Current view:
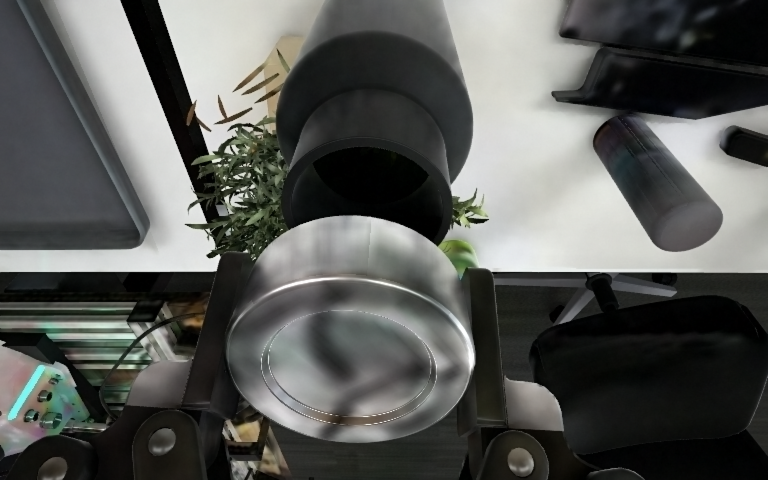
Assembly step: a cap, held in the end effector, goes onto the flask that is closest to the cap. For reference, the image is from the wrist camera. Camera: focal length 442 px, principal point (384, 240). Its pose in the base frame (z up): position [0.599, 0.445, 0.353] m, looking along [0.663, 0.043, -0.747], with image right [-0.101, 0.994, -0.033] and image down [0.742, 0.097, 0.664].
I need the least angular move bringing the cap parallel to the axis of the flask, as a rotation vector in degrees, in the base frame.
[0, 7, 0]

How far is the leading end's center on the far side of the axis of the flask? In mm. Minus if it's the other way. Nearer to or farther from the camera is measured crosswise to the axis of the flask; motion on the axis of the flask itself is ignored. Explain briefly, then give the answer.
Leading end at (356, 305), flask at (366, 214)
Gap along the axis ≈ 22.9 mm
Pushed straight on, it lands at (362, 247)
Its miss has a component of 33.5 px away from the camera
Scale that way ≈ 2.56 px/mm
Offset = 33.5 / 2.56 = 13.1 mm
So: 13.1

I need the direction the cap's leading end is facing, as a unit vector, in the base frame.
[0.12, 0.00, -0.99]

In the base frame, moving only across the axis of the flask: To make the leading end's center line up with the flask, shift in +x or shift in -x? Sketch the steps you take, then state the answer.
Move right ≈ 0.4 mm, along [0.00, 1.00, 0.00]
Move away from the camera ≈ -13.1 mm, along [1.00, 0.00, 0.00]
x: 0.4 × 0.0 + -13.1 × 1.0 = -13.1 mm
So: -x

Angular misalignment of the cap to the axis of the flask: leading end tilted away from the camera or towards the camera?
Away

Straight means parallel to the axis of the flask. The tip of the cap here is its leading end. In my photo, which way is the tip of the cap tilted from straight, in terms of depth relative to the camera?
Away from the camera
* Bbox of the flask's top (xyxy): [281, 136, 454, 274]
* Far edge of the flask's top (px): (360, 274)
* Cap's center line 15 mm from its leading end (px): (351, 348)
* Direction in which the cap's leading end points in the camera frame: [0.02, -0.57, 0.82]
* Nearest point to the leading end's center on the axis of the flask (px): (361, 271)
